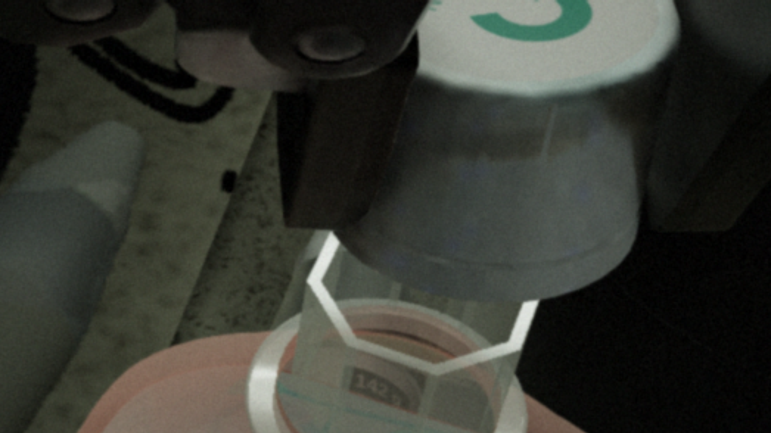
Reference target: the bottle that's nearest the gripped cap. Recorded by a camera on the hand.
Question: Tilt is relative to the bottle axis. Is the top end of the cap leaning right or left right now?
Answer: Left
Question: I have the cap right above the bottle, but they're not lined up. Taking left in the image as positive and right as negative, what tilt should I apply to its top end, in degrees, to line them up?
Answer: -5°
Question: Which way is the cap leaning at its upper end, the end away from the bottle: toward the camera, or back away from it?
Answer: Back away from it
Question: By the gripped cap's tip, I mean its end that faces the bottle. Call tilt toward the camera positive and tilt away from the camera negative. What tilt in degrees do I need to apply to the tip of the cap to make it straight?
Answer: -8°
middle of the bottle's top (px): [426, 283]
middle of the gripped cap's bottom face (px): [477, 208]
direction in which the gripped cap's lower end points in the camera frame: [0.03, 0.72, 0.70]
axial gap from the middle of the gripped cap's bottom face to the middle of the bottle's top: 12.7 mm
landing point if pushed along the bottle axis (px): [453, 292]
